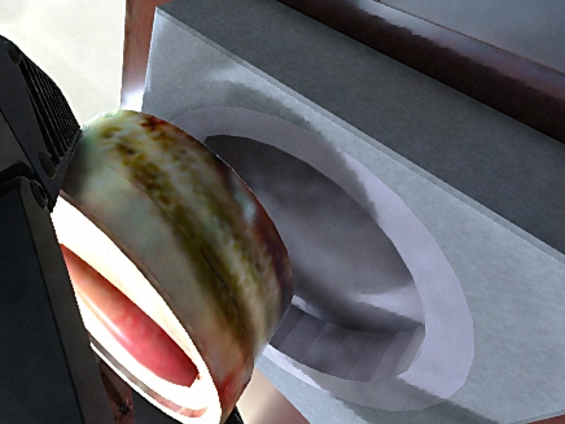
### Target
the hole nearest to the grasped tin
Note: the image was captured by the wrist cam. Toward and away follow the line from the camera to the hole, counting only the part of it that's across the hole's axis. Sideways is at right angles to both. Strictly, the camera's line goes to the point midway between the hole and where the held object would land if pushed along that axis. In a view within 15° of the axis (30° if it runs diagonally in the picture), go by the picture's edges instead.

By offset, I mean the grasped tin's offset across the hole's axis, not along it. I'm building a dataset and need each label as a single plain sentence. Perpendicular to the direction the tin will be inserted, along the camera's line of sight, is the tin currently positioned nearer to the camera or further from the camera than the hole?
It is positioned further from the camera.
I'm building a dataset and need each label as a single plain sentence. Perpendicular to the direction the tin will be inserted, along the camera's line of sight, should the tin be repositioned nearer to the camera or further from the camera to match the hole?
It should be repositioned nearer to the camera.
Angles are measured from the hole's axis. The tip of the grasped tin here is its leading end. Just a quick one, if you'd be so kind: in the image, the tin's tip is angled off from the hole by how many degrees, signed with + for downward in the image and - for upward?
-6°
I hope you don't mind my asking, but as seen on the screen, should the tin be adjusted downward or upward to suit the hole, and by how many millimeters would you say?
Downward, 25.0 mm
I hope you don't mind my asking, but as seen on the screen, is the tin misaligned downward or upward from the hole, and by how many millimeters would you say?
Upward, 25.0 mm
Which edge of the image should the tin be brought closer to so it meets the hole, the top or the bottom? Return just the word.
bottom
